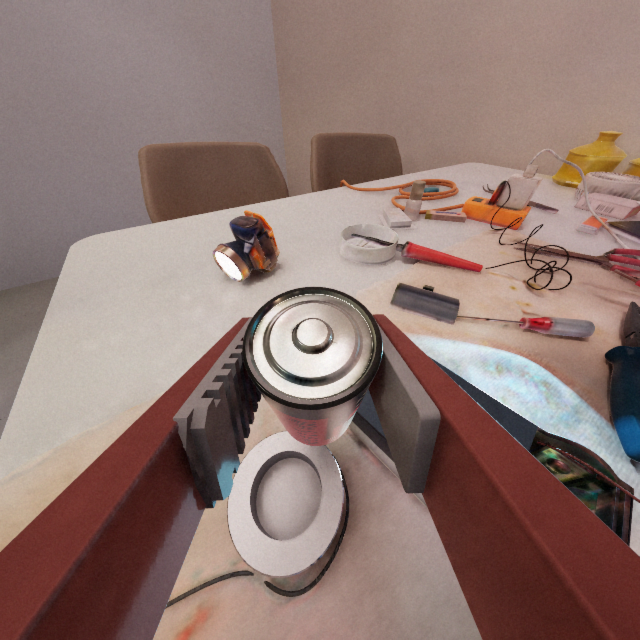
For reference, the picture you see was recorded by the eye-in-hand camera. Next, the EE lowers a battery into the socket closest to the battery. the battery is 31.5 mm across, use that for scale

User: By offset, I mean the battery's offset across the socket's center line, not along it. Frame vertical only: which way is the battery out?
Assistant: Toward the top
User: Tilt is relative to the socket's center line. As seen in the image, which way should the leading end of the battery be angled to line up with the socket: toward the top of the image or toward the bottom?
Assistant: bottom
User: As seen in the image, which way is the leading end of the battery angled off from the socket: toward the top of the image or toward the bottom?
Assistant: top
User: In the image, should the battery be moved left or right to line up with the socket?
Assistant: Left
